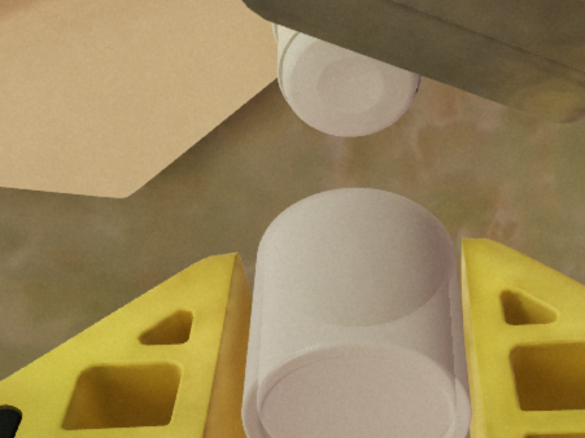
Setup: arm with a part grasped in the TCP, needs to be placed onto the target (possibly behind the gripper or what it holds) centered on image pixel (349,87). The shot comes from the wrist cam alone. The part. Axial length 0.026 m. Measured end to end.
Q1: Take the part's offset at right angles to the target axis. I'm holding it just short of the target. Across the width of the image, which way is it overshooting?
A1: To the right.

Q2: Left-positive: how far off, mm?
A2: -1.2 mm

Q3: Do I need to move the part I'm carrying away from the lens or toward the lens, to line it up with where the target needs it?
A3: I need to move it toward the lens.

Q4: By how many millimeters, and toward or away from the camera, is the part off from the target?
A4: 1.6 mm away from the camera.

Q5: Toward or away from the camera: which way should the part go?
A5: Toward the camera
